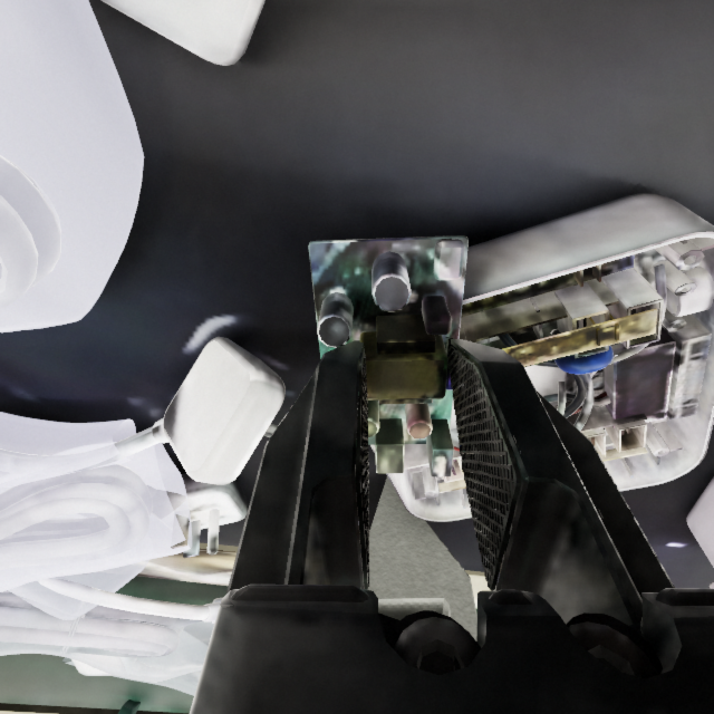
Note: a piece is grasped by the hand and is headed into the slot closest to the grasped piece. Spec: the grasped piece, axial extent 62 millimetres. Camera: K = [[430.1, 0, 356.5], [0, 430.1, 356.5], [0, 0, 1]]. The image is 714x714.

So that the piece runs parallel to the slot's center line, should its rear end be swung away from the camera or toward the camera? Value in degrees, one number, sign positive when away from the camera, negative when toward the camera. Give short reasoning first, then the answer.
If it were straight, the piece would be seen about 36° from end-on
It's seen about 43° from end-on
Its rear end leans 43 - 36 = 7° away from the camera, so its leading end points toward the camera
So: -7

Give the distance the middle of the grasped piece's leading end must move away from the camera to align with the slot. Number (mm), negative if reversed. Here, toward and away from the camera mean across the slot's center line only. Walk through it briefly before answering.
Leading end at (389, 459), slot at (395, 627)
Gap along the axis ≈ 63.9 mm
Pushed straight in, it lands at (395, 561)
Its miss has a component of 66.0 px away from the camera
Scale that way ≈ 2.95 px/mm
Offset = 66.0 / 2.95 = 22.4 mm
So: -22.4

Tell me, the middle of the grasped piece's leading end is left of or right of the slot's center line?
Right

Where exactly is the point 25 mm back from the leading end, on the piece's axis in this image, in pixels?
(389, 389)

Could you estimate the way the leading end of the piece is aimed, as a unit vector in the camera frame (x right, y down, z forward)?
[0.04, 0.84, 0.55]

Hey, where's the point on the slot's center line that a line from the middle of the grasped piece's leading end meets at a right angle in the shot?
(388, 534)
